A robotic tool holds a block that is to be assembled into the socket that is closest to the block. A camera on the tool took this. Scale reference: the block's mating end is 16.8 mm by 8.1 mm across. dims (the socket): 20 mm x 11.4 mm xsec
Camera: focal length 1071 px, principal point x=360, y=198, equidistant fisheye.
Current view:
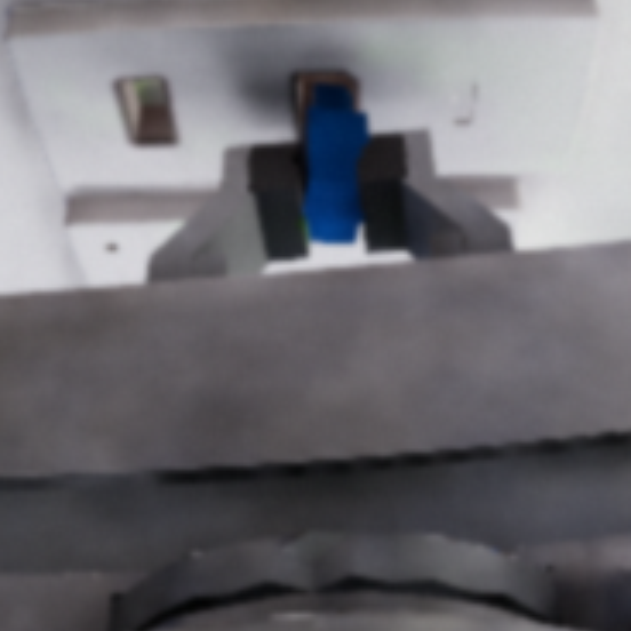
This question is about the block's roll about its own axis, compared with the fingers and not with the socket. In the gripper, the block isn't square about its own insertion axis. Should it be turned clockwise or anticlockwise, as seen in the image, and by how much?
anticlockwise, 15°
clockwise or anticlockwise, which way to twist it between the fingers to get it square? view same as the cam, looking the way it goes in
anticlockwise
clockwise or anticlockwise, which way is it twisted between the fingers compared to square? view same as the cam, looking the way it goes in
clockwise
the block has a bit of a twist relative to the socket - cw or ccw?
cw
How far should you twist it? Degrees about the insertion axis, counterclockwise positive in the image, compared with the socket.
+11
